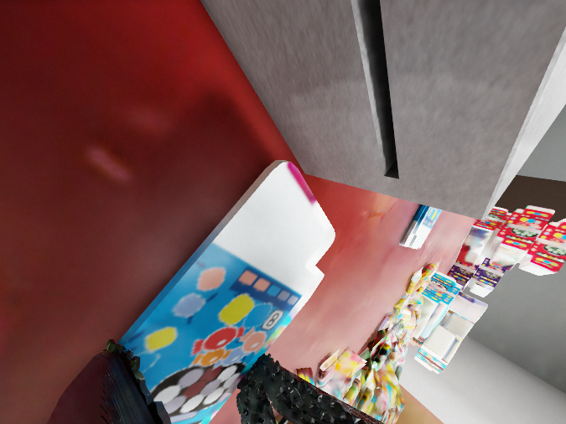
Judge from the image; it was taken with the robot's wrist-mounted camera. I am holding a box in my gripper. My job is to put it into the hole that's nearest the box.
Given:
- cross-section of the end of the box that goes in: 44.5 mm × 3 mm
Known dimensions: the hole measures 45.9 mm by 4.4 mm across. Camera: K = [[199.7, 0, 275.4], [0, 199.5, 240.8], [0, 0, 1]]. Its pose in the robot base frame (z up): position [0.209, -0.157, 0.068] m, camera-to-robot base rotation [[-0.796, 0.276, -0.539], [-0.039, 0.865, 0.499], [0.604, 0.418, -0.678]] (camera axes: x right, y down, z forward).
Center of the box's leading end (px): [316, 202]
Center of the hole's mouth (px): [379, 100]
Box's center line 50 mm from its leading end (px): [218, 320]
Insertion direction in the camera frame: [0.60, -0.80, 0.05]
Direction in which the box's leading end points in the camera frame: [0.64, -0.77, 0.03]
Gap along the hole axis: 15.8 mm
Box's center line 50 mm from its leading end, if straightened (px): [222, 326]
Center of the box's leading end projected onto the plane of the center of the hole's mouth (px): [344, 165]
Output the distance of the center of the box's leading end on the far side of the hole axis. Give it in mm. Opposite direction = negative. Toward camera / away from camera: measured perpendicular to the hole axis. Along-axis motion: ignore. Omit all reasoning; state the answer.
26.6
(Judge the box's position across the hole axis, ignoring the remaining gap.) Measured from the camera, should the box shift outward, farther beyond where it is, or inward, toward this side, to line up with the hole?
Inward
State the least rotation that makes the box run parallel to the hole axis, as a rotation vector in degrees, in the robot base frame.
[2, -2, 1]
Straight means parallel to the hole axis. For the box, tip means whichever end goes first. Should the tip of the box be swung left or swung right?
It should be swung left.
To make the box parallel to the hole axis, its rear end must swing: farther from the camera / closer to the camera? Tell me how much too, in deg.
Closer, 1°
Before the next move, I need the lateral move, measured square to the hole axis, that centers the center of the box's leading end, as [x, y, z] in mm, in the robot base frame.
[15.0, -15.8, 15.6]
